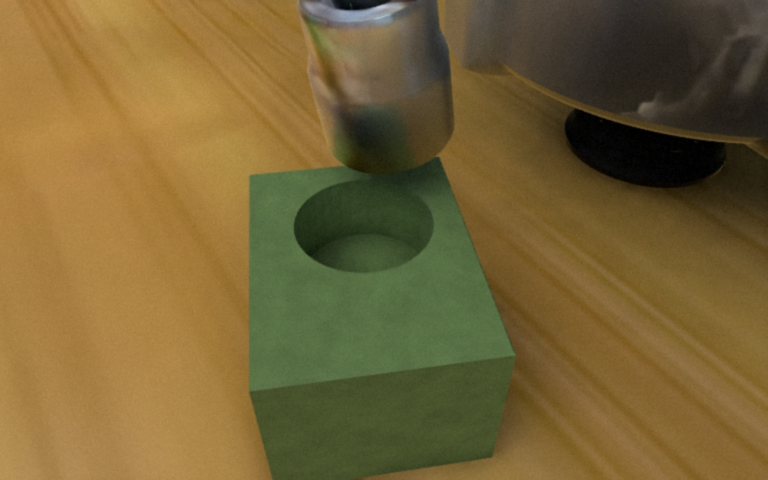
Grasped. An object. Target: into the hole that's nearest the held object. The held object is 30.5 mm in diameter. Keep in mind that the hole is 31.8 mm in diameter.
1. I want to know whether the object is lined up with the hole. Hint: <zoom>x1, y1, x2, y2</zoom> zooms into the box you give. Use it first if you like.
<zoom>130, 0, 550, 420</zoom>
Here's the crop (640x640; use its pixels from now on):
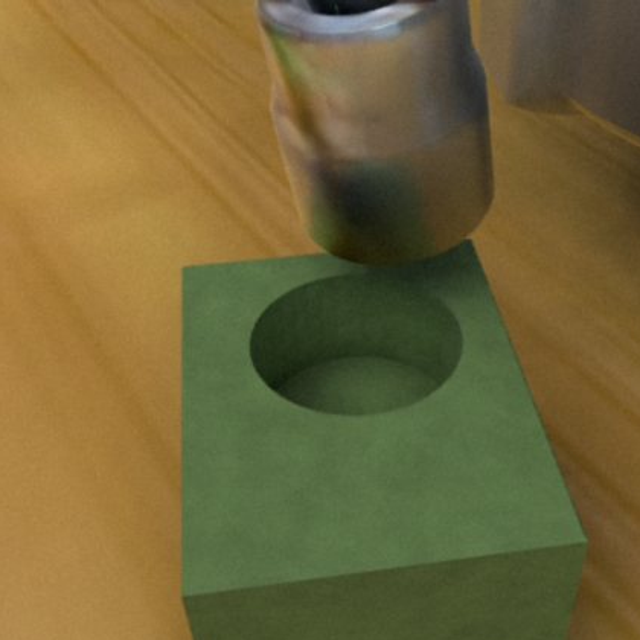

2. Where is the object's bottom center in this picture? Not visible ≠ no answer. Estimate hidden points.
(396, 200)

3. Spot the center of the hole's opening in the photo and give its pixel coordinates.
(356, 338)

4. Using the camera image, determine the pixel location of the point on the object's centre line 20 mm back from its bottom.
(376, 88)

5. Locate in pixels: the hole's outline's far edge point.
(357, 274)

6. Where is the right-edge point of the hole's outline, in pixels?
(462, 337)

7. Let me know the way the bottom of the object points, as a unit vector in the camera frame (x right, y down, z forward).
[0.15, 0.65, 0.74]

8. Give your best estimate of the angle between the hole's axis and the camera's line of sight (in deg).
49

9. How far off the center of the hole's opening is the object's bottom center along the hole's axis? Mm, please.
12.1 mm

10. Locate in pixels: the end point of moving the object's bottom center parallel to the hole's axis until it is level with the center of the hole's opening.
(396, 262)

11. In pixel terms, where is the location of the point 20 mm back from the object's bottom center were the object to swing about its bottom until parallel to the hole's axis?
(397, 79)

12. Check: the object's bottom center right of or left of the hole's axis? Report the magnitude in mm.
6.4 mm right

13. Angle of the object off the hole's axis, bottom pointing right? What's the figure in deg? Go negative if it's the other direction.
8

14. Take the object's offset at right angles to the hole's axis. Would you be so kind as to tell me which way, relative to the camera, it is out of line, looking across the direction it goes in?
Away from the camera

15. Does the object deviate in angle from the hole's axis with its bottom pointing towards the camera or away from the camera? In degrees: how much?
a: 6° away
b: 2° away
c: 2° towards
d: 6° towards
a
